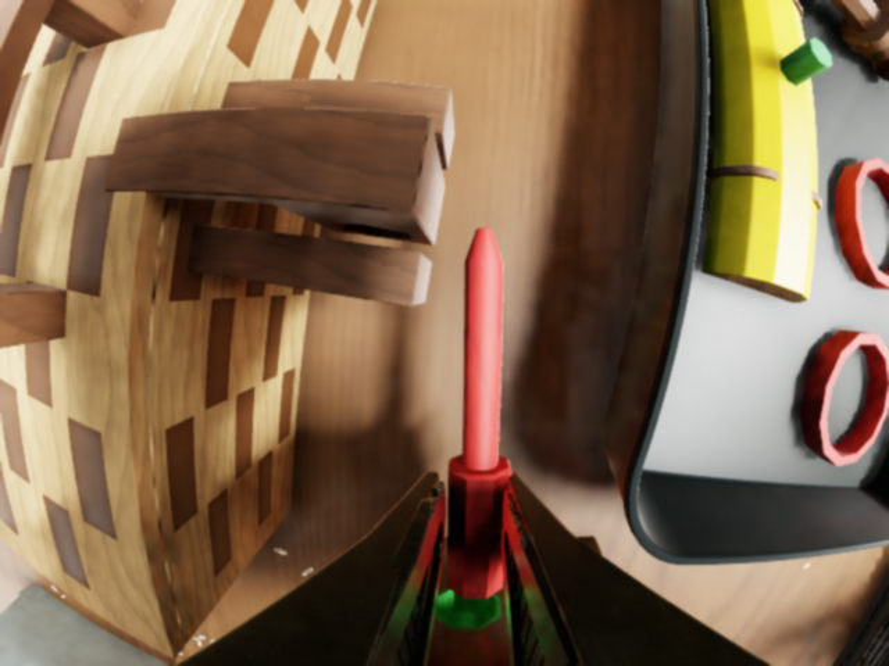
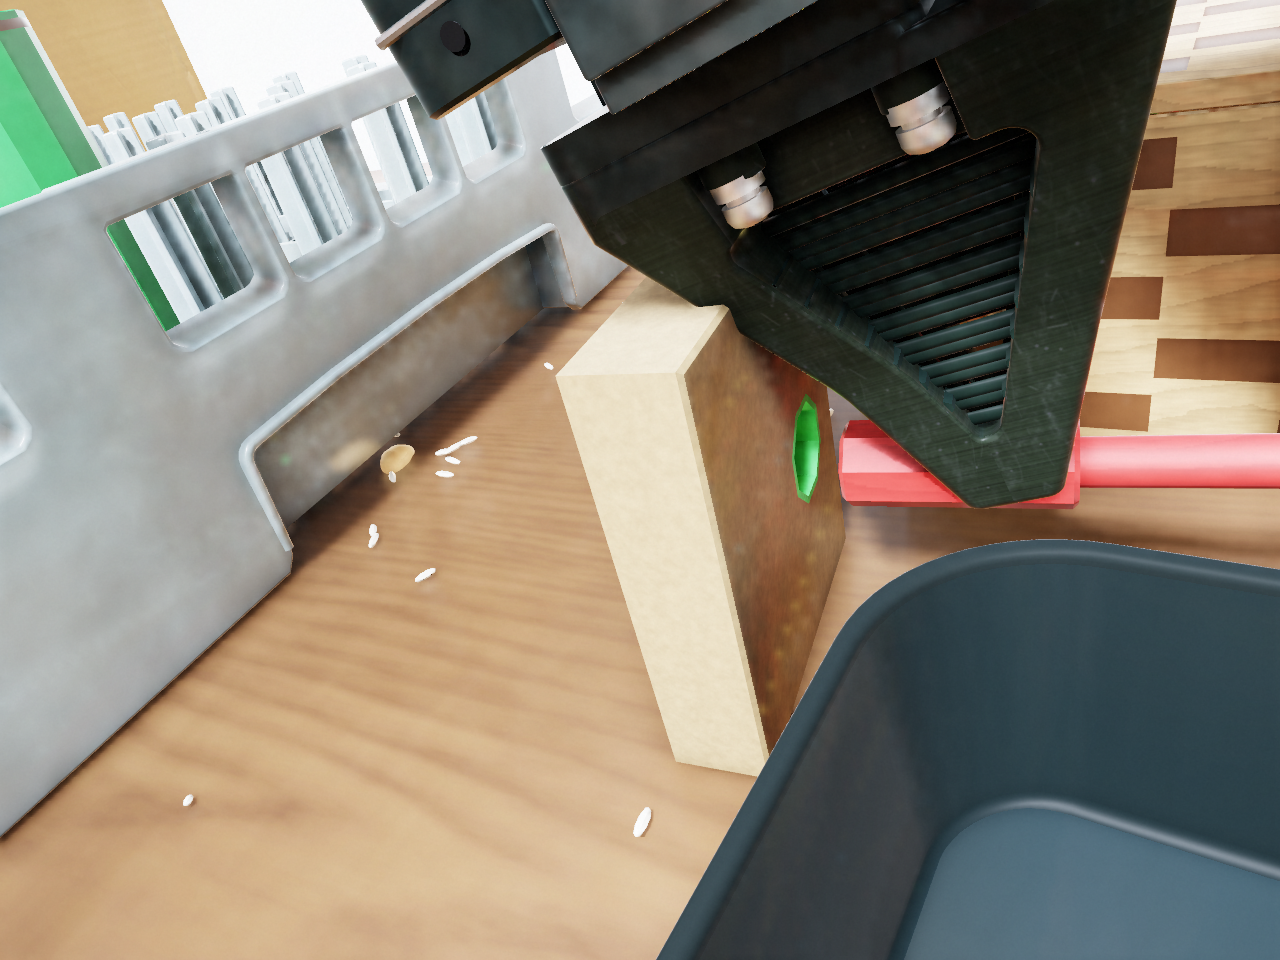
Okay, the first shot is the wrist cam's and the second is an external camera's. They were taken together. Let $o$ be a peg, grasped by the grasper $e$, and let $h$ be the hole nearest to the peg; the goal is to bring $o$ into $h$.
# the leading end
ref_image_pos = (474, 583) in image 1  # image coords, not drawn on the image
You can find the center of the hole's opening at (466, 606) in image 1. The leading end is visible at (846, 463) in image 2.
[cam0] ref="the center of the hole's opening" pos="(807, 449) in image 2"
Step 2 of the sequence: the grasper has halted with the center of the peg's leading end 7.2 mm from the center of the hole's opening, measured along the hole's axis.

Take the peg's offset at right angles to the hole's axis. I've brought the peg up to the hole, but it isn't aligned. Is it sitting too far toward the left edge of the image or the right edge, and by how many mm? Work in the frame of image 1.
The right edge, 2 mm
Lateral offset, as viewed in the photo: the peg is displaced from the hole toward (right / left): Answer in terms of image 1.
Right
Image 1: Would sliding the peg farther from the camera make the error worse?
Yes
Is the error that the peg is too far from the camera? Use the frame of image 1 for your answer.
Yes
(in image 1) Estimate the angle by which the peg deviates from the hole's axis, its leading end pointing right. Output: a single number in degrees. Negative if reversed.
1
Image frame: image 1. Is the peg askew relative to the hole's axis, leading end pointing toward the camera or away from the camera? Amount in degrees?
1 degree away
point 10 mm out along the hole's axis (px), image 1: (467, 579)
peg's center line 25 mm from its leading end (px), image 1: (478, 504)
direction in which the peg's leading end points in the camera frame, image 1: [0.00, 0.99, 0.12]
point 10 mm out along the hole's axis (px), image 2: (864, 449)
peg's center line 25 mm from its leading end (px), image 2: (1002, 462)
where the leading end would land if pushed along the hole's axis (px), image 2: (806, 462)
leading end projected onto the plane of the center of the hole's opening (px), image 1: (472, 602)
